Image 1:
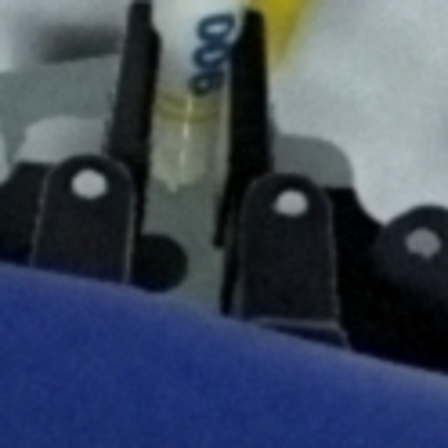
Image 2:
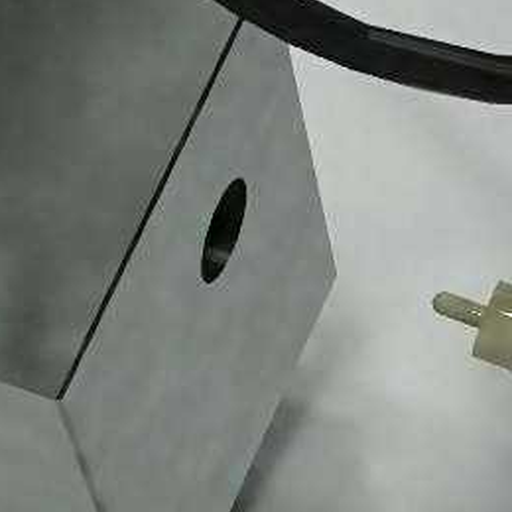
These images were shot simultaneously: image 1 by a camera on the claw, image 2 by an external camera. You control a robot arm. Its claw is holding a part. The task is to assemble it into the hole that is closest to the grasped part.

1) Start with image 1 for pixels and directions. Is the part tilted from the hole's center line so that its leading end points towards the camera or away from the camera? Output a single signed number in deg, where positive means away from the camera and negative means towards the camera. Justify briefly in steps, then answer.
Leading end at (173, 187)
30 mm back along its center line: (189, 78)
If it were straight, that would be at (200, 94)
The difference has a component of 14.1 px away from the camera
At about 4.32 px/mm, that's 14.1 / 4.32 = 3.3 mm
Its back end leans asin(3.3 / 30) = 6° that way, so its leading end points towards the camera
Answer: -6

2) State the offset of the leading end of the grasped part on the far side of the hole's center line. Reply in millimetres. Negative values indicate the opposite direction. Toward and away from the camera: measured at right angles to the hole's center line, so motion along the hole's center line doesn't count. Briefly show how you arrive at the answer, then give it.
Image 1: leading end at (173, 187), hole at (154, 262)
Image 2: leading end at (433, 299), hole at (224, 230)
Let g be the gap along the axis, d the offset away from image 1's camera, and s the offset to the right in image 1
s ≈ -0.7 mm
In image 1 it looks 15.6 mm out along the axis: 0.48 g + 0.88 d = 15.6
In image 2 it looks 30.6 mm out along the axis: 0.96 g + 0.16 d - 0.23 s = 30.6
Solving: g = 31.6 mm, d = 0.5 mm
Answer: 0.5

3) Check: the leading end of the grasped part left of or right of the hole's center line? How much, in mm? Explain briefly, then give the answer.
Leading end at (173, 187), hole at (154, 262)
Gap along the axis ≈ 31.6 mm
Pushed straight in, it lands at (152, 259)
Its miss has a component of 2.9 px left
Scale that way ≈ 4.34 px/mm
Offset = 2.9 / 4.34 = 0.7 mm
Answer: left, 0.7 mm

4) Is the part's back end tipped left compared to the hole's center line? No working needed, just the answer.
yes
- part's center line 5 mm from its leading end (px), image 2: (466, 312)
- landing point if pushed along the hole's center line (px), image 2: (225, 231)
